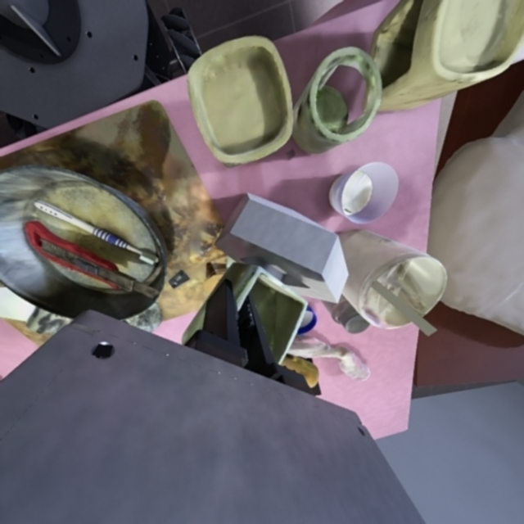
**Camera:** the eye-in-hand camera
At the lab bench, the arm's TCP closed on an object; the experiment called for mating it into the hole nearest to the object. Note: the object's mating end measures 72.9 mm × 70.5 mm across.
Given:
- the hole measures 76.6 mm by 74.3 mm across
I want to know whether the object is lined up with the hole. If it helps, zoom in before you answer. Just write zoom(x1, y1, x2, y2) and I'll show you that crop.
zoom(210, 170, 390, 350)
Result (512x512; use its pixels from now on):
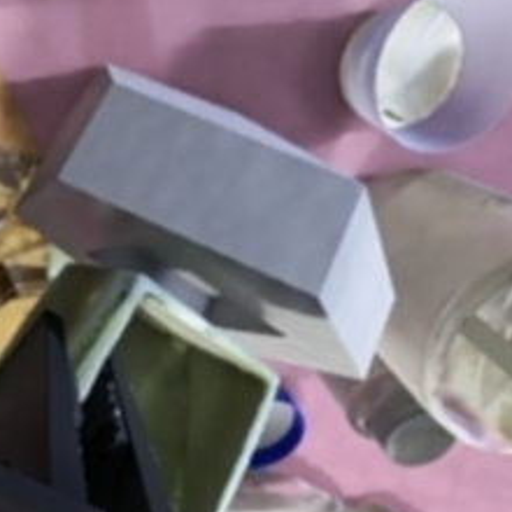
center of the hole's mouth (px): (176, 292)
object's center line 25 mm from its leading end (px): (132, 372)
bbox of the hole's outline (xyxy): [79, 241, 294, 340]
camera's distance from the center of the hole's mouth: 22.0 cm
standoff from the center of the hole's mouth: 15.3 mm
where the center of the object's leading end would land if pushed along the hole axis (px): (184, 278)

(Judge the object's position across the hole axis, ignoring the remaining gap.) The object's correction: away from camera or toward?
Away from the camera.

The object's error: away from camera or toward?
Toward the camera.

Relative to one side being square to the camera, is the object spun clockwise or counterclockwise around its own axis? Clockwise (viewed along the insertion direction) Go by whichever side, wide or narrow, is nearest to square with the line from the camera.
clockwise

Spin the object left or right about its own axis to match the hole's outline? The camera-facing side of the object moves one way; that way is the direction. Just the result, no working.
left
